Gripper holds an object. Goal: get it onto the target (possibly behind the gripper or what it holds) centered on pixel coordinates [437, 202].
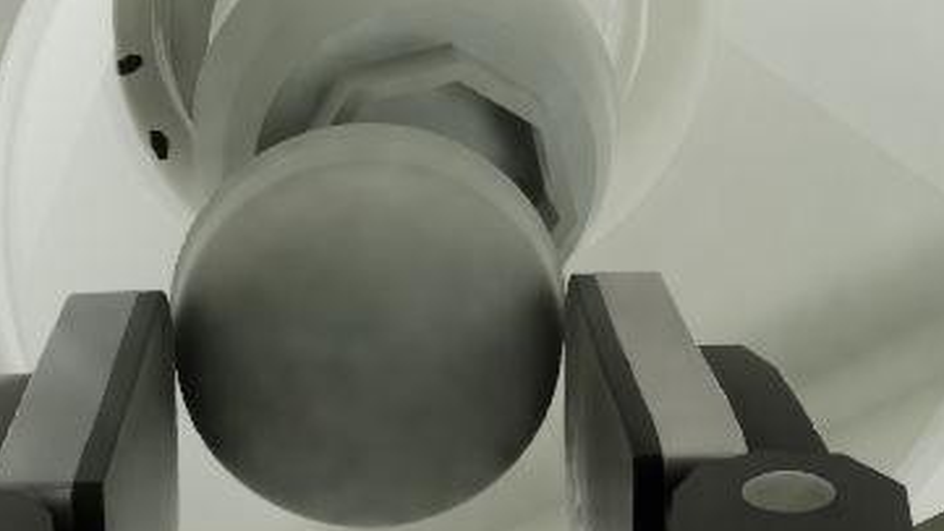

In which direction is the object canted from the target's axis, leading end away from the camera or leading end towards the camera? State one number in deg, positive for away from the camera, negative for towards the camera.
2

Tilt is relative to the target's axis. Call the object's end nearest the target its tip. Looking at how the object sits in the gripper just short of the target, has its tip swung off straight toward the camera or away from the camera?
Its tip has swung 2° away from the camera.

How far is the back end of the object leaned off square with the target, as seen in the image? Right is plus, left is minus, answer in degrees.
-4°

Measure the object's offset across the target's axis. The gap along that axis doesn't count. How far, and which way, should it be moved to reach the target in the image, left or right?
7.8 mm right

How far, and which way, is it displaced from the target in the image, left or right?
7.8 mm left

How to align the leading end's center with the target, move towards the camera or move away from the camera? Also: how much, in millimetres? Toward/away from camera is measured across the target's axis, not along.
1.2 mm towards
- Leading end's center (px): (369, 315)
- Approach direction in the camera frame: [-0.14, -0.27, 0.95]
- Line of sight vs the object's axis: 19 deg
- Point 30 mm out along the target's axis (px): (486, 328)
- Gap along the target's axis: 17.2 mm
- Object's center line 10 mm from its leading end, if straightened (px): (381, 363)
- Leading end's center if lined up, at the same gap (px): (463, 269)
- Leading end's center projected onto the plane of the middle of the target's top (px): (351, 244)
